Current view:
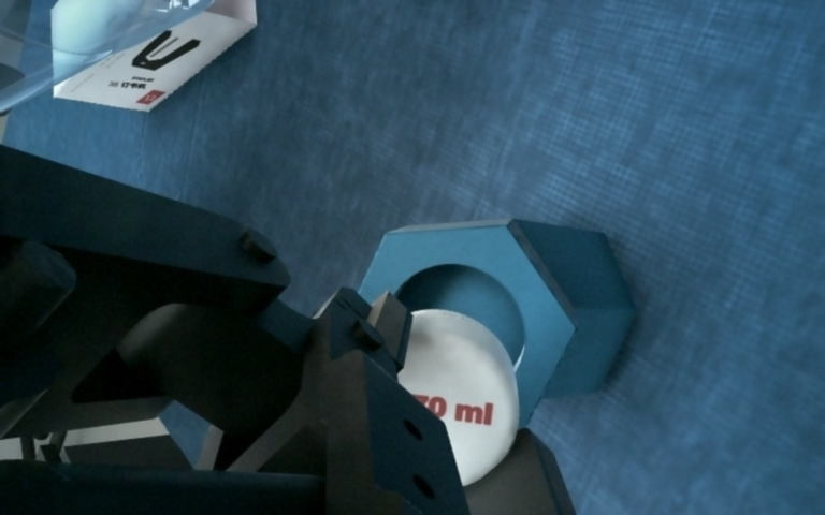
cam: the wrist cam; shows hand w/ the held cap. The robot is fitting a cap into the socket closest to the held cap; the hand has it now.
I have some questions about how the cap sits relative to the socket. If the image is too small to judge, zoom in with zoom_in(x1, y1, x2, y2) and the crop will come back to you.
zoom_in(290, 165, 640, 515)
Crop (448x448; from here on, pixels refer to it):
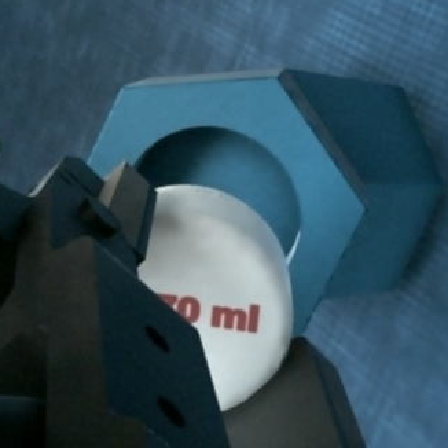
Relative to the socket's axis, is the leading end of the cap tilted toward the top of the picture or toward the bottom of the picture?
up
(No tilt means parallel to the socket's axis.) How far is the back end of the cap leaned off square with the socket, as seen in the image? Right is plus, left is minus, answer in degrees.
5.1°
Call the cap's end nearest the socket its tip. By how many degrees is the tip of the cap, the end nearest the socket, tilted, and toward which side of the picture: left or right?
5.1° to the left
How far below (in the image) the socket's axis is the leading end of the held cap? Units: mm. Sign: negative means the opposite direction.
4.5
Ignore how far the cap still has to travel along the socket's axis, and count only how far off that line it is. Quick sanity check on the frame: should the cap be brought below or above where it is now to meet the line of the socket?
Above
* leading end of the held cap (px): [190, 276]
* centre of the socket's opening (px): [208, 216]
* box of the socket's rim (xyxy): [120, 126, 300, 304]
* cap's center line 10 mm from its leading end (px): [186, 301]
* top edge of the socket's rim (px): [209, 125]
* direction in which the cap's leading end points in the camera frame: [0.09, -0.23, 0.97]
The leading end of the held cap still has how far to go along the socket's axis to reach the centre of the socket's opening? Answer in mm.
Unclear from nearly end-on: roughly 20 to 39 mm. A side view would help.
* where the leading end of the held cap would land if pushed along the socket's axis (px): [210, 239]
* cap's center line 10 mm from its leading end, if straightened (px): [180, 294]
